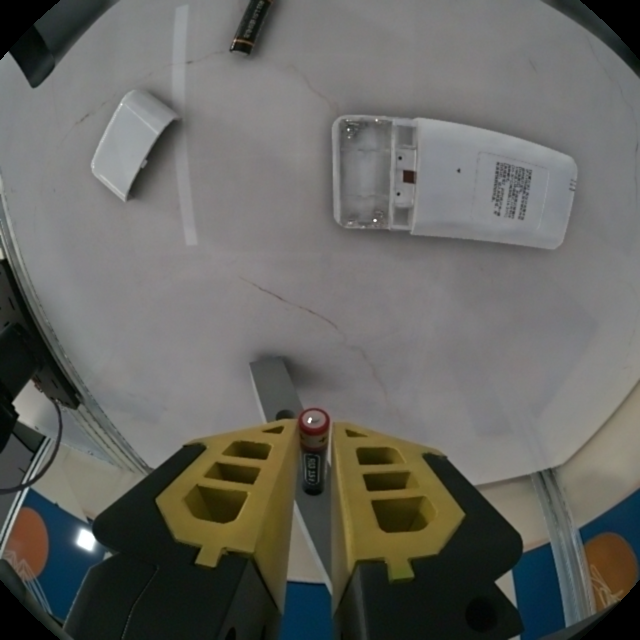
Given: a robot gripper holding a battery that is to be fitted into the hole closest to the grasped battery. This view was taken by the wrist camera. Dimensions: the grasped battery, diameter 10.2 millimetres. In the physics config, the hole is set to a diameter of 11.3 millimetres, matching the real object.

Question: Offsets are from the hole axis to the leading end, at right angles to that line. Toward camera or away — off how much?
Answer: 2 mm toward the camera.

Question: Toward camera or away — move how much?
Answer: 2 mm away from the camera.

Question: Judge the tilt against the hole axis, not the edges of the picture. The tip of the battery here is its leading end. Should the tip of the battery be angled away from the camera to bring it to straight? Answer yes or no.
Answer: yes
